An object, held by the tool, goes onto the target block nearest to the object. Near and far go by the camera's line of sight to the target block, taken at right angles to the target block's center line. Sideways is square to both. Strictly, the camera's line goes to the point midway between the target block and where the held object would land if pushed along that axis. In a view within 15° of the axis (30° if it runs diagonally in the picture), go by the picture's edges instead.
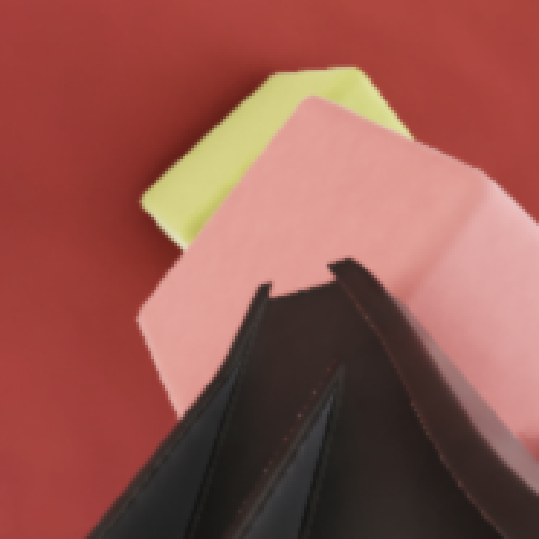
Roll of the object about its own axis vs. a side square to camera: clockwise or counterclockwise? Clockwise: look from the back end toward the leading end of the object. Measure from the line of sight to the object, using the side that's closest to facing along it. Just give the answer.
Counterclockwise
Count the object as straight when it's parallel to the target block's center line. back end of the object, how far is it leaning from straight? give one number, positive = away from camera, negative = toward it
+6°
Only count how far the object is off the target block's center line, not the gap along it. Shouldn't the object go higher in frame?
Yes
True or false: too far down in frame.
True
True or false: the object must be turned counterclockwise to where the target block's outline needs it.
False
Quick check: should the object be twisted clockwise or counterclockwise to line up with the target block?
clockwise
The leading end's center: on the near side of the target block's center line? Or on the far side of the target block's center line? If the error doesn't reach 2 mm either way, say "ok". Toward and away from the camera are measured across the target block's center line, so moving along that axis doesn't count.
Near side
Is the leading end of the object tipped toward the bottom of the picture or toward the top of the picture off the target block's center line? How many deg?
10° up
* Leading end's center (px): [320, 275]
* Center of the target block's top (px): [351, 235]
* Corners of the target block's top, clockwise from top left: [183, 232], [360, 64], [489, 234], [343, 395]
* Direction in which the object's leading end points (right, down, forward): [-0.45, -0.21, 0.87]
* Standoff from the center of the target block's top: 12.3 mm
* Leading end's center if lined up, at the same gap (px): [374, 244]
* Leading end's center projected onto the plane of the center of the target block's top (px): [299, 263]
